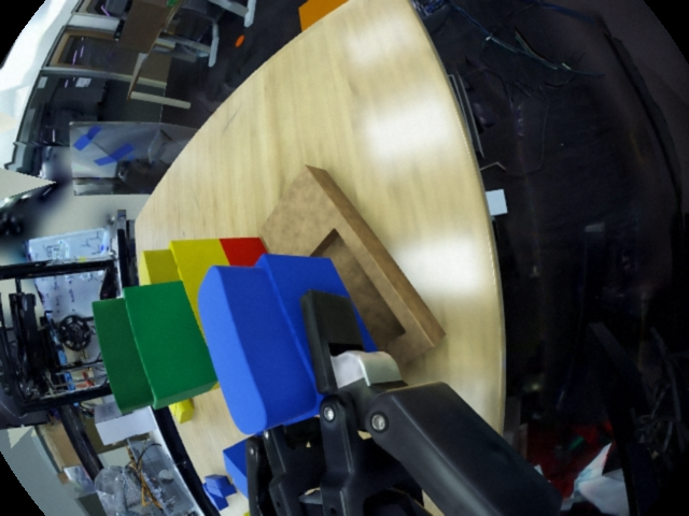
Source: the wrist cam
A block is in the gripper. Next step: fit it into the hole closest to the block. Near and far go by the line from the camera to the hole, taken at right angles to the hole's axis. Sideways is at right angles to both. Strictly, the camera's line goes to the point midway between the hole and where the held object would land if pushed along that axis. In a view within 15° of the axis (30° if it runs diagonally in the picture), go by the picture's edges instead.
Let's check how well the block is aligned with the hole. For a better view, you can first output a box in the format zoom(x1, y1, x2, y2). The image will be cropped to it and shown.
zoom(190, 190, 480, 480)
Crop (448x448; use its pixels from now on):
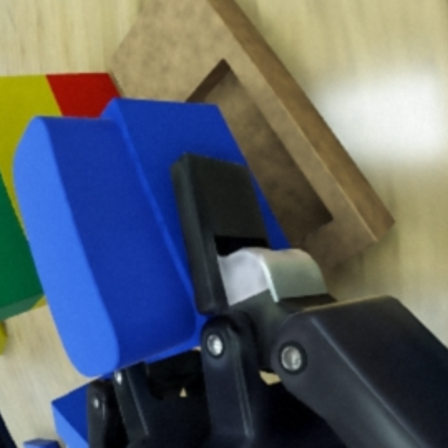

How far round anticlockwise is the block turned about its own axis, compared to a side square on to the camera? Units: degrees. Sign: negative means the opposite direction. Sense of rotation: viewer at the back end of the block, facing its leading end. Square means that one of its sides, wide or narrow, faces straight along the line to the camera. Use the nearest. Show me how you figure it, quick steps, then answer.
Across its leading end, its midline runs from (188, 131) to (274, 307)
Square to the camera, that would run from (207, 118) to (251, 312)
So it's rolled about 18° anticlockwise
Final answer: 18

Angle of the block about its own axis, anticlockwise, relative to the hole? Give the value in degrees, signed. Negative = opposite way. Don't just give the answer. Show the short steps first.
Across its leading end, its midline runs from (188, 131) to (274, 307)
Matched to the hole, that would run from (187, 132) to (275, 306)
So it's rolled about 1° clockwise
Final answer: -1

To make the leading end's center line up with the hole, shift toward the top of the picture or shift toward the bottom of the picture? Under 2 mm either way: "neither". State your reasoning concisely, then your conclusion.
Leading end at (228, 215), hole at (244, 162)
Gap along the axis ≈ 15.5 mm
Pushed straight in, it lands at (256, 202)
Its miss has a component of 42.3 px toward the bottom of the picture
Scale that way ≈ 2.95 px/mm
Offset = 42.3 / 2.95 = 14.3 mm
Final answer: up

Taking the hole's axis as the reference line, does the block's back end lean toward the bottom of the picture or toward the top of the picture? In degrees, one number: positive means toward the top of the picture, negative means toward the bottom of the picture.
8

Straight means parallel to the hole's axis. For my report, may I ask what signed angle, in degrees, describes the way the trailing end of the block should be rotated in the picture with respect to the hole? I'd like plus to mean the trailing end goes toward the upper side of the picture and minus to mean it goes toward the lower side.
-8°
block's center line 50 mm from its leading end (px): (83, 242)
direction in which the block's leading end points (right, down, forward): [0.65, 0.05, 0.76]
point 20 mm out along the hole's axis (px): (205, 174)
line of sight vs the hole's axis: 38°
